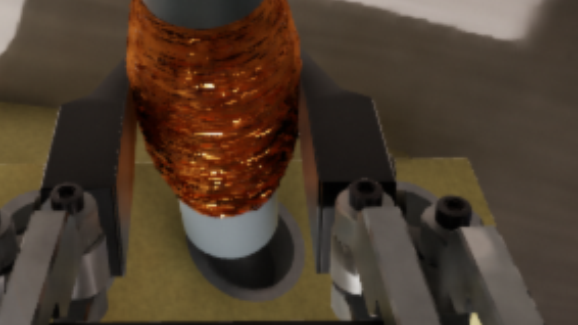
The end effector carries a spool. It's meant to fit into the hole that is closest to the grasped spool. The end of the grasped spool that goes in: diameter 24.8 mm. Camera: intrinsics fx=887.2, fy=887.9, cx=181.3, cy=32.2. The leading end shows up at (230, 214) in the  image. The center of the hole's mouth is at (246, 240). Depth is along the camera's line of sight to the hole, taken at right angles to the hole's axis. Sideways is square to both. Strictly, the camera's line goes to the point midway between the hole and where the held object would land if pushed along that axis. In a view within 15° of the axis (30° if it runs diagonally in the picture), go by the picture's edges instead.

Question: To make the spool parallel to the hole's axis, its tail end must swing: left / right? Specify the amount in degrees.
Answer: Right, 19°

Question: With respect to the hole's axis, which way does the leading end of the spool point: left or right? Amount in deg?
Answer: Right, 19°
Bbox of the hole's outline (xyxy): [197, 194, 294, 289]

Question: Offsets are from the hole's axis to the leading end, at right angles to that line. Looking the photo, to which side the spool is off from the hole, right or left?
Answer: Left

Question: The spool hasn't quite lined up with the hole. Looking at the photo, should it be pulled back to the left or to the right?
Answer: It should be pulled back to the right.
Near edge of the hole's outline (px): (220, 277)
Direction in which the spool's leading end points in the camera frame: [0.09, 0.67, 0.74]
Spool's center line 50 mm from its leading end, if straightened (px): (304, 108)
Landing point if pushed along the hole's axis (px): (221, 227)
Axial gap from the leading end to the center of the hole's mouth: 7.2 mm
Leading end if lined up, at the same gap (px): (255, 228)
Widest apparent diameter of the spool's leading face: 96 px
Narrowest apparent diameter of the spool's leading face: 84 px
